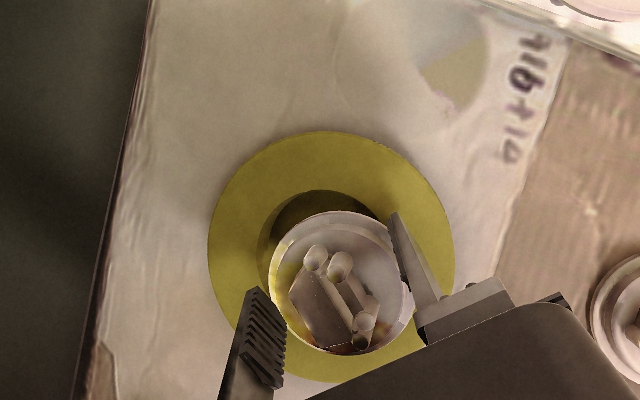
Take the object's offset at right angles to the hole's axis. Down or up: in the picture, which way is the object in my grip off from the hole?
down
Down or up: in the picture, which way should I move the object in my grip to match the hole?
up
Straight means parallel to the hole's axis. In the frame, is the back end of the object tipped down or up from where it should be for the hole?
down
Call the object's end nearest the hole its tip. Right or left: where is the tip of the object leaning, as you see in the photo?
left
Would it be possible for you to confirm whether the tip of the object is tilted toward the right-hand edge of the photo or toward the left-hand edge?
It is tilted toward the left-hand edge.
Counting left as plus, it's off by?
-14.4 mm
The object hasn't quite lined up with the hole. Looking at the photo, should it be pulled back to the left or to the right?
It should be pulled back to the left.
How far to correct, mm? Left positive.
14.4 mm
